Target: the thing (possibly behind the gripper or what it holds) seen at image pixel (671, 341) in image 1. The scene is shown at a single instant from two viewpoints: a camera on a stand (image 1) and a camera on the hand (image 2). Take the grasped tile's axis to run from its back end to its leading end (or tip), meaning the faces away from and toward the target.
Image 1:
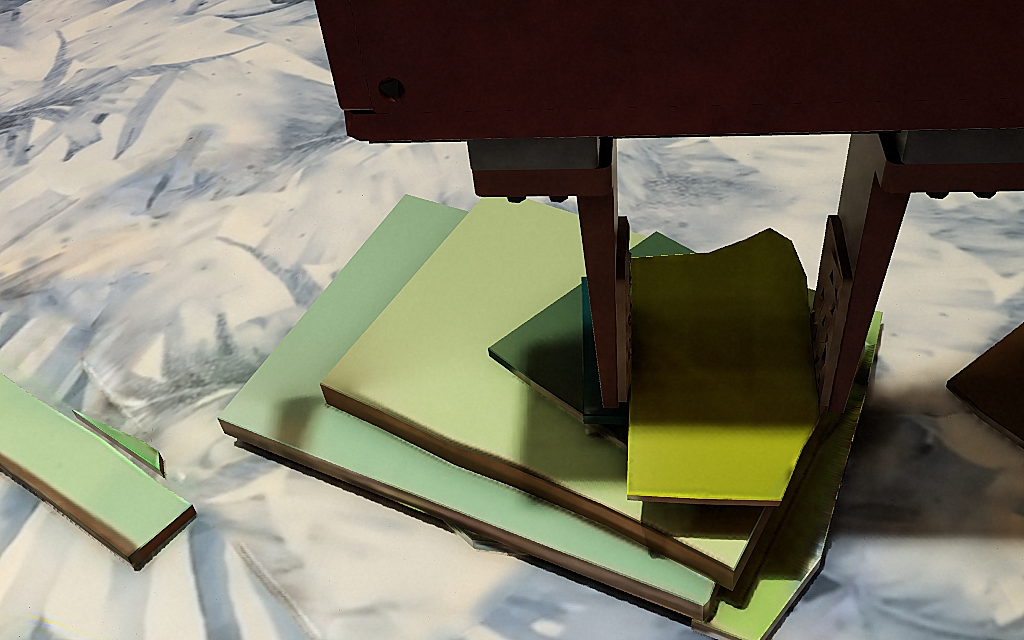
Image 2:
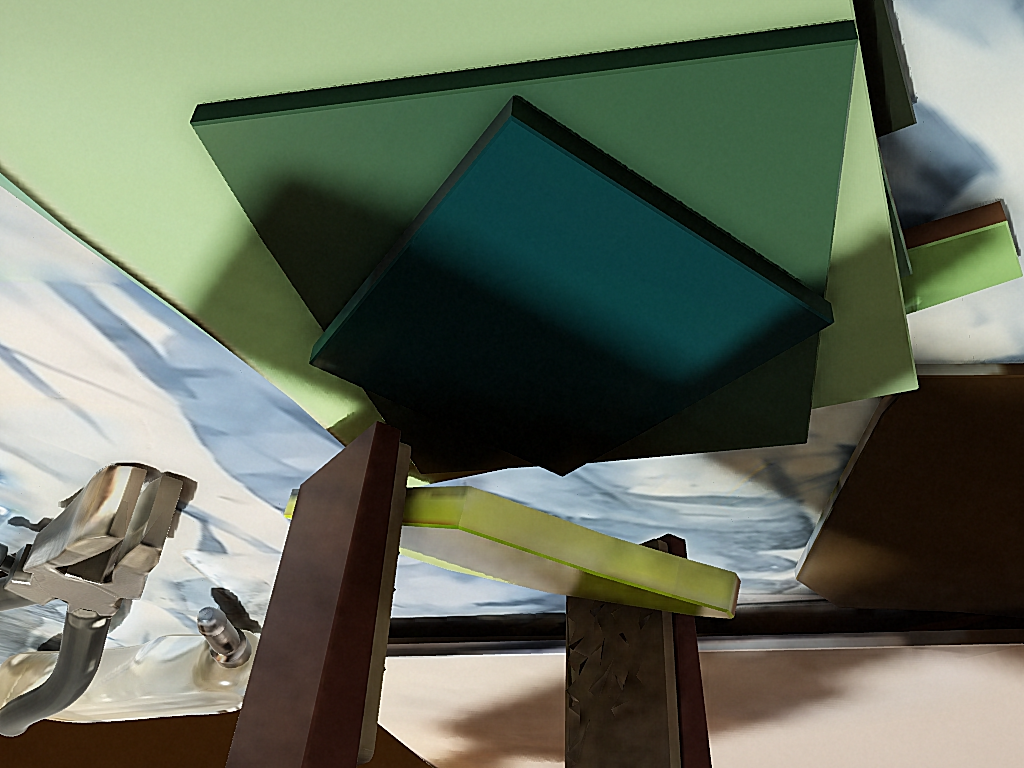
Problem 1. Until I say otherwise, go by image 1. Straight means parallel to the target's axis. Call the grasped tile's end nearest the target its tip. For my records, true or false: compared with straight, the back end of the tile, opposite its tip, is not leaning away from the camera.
True
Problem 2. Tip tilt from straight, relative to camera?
21° away from the camera.
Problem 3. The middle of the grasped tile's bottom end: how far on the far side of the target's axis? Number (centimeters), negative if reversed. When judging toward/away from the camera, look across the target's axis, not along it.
-2.28
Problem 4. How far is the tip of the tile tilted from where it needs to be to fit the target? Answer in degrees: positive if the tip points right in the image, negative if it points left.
-2°
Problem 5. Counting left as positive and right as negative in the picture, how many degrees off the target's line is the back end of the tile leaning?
-2°
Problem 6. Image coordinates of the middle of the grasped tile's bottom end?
(720, 362)
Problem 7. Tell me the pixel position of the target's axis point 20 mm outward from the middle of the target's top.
(671, 285)
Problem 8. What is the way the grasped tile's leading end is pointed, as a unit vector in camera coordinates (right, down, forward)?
[0.12, 0.43, 0.89]
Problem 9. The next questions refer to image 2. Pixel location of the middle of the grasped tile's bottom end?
(502, 532)
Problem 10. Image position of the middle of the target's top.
(544, 344)
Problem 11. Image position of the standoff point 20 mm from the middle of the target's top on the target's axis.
(537, 474)
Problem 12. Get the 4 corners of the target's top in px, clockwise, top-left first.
(512, 115), (840, 324), (564, 479), (284, 361)
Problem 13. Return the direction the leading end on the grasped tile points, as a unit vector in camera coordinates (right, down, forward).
[0.26, -0.93, 0.28]
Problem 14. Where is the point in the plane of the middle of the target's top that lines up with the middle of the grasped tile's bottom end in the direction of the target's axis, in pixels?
(509, 439)
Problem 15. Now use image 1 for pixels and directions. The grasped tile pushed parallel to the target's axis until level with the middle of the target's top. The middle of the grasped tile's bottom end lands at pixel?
(717, 406)
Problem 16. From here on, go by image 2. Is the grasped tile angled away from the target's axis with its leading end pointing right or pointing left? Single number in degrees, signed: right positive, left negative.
11
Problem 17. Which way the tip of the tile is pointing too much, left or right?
It points too much to the right.
